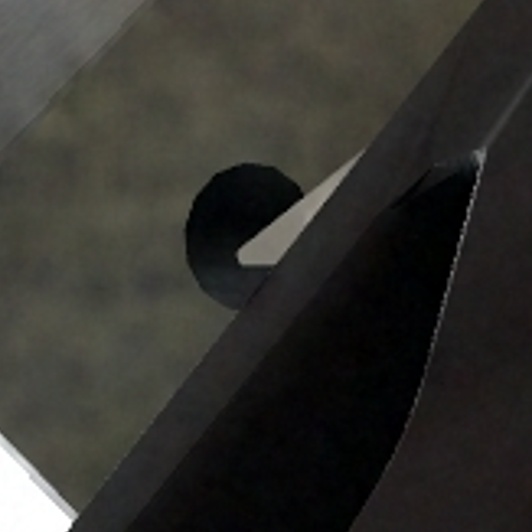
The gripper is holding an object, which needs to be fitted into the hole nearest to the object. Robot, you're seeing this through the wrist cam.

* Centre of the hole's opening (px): (251, 237)
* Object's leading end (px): (245, 256)
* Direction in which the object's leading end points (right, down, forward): [-0.42, 0.17, 0.89]
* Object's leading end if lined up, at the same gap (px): (275, 239)
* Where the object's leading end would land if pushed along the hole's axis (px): (220, 253)
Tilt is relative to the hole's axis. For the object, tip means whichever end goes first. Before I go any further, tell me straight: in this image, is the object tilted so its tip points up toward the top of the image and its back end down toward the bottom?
No
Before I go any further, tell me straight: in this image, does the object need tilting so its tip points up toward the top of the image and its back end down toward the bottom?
Yes
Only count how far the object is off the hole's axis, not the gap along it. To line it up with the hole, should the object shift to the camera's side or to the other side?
the other side
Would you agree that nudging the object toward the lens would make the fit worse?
Yes
